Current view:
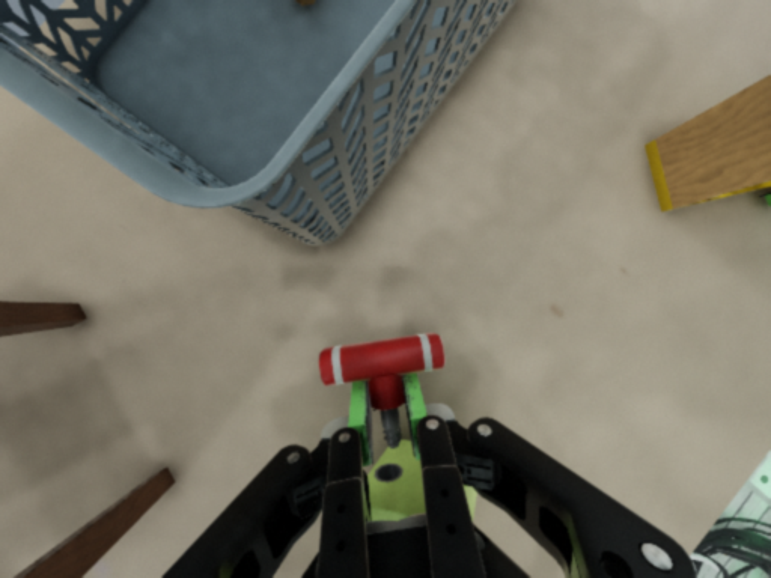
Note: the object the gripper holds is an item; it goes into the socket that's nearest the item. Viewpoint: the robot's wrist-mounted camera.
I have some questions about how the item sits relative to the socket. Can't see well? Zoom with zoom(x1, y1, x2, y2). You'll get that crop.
zoom(310, 340, 510, 540)
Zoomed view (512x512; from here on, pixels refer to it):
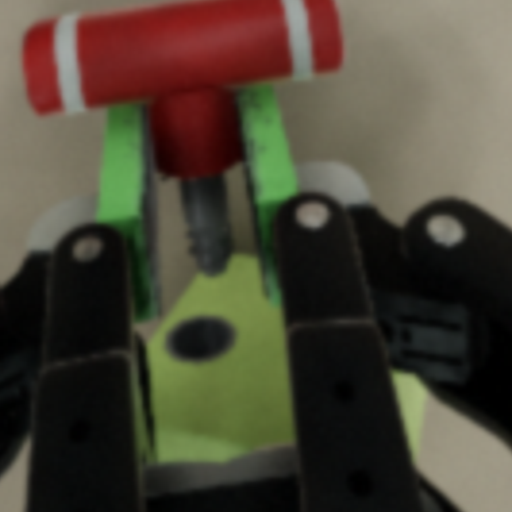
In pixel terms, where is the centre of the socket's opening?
[200, 338]
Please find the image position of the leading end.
[214, 270]
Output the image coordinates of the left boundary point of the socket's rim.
[170, 342]
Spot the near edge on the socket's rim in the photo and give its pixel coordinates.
[202, 358]
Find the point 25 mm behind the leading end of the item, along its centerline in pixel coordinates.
[198, 150]
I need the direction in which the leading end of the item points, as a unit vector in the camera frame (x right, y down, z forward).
[0.13, 0.99, -0.02]
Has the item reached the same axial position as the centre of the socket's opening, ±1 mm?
no
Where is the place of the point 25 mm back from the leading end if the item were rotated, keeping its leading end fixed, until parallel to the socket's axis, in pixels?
[200, 150]
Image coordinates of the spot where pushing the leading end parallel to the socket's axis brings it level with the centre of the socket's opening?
[226, 375]
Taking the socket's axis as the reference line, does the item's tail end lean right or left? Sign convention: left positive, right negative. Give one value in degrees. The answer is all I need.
1
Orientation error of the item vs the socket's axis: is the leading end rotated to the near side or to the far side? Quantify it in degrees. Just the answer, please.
0°
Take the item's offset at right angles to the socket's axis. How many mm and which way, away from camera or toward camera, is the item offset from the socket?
13.3 mm toward the camera.
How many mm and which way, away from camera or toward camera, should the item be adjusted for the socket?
13.3 mm away from the camera.
